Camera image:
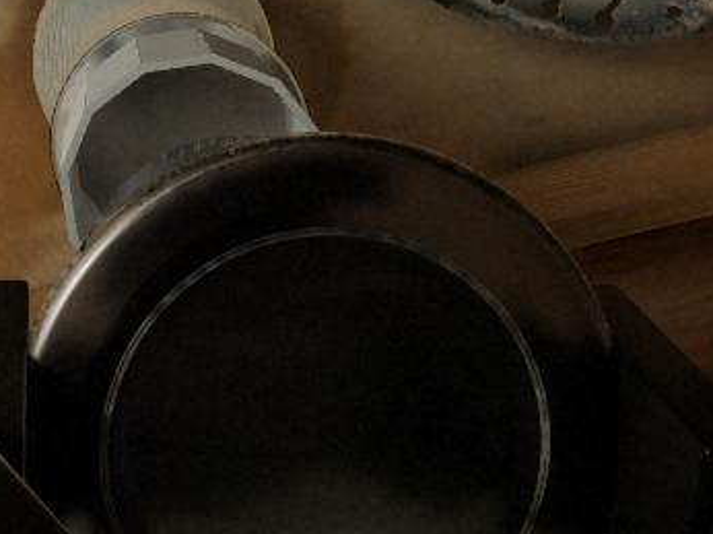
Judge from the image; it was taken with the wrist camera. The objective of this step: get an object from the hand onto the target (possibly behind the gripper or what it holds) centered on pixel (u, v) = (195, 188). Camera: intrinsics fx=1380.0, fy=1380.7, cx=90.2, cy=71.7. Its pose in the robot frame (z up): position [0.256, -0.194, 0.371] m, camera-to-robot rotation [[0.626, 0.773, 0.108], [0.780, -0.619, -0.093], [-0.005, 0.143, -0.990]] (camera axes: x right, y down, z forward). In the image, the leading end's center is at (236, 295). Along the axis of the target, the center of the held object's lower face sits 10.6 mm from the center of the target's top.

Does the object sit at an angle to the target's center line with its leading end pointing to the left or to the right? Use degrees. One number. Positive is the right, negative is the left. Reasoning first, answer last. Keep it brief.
Leading end at (236, 295)
50 mm back along its center line: (303, 411)
If it were straight, that would be at (281, 431)
The difference has a component of 26.8 px to the right
At about 9.04 px/mm, that's 26.8 / 9.04 = 3.0 mm
Its back end leans asin(3.0 / 50) = 3° that way, so its leading end points to the left
Answer: -3
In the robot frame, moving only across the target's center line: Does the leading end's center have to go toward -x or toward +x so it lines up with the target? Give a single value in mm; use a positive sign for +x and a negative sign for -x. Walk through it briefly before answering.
Move to the right ≈ -1.1 mm, along [0.35, 0.94, 0.00]
Move further from the camera ≈ -14.6 mm, along [0.94, -0.35, 0.00]
x: -1.1 × 0.35 + -14.6 × 0.94 = -14.1 mm
Answer: -14.1
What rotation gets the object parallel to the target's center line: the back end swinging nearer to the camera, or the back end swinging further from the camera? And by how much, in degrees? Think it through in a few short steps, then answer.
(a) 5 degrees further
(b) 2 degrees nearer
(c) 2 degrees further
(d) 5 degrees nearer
Leading end at (236, 295)
50 mm back along its center line: (303, 411)
If it were straight, that would be at (281, 431)
The difference has a component of 12.8 px nearer to the camera
At about 8.6 px/mm, that's 12.8 / 8.6 = 1.5 mm
Its back end leans asin(1.5 / 50) = 2° that way, so its leading end points further from the camera
Answer: c
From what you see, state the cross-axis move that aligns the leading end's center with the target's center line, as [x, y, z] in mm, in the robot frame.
[-14.0, 4.2, 0.0]
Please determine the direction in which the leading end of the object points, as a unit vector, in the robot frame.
[0.01, -0.07, -1.00]
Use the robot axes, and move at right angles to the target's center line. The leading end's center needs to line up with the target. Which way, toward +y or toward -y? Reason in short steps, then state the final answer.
Move to the right ≈ -1.1 mm, along [0.35, 0.94, 0.00]
Move further from the camera ≈ -14.6 mm, along [0.94, -0.35, 0.00]
y: -1.1 × 0.94 + -14.6 × -0.35 = 4.1 mm
Answer: +y
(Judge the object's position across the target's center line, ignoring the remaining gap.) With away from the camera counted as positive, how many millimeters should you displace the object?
-14.6 mm
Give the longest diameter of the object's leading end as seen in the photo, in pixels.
324
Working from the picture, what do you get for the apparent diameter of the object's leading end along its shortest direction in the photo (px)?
314
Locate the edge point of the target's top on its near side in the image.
(154, 60)
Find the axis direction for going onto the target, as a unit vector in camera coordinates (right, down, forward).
[0.01, -0.14, 0.99]
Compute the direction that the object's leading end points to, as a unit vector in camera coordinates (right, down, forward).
[-0.04, -0.10, 0.99]
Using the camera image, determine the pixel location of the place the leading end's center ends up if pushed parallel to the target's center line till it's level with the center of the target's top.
(229, 274)
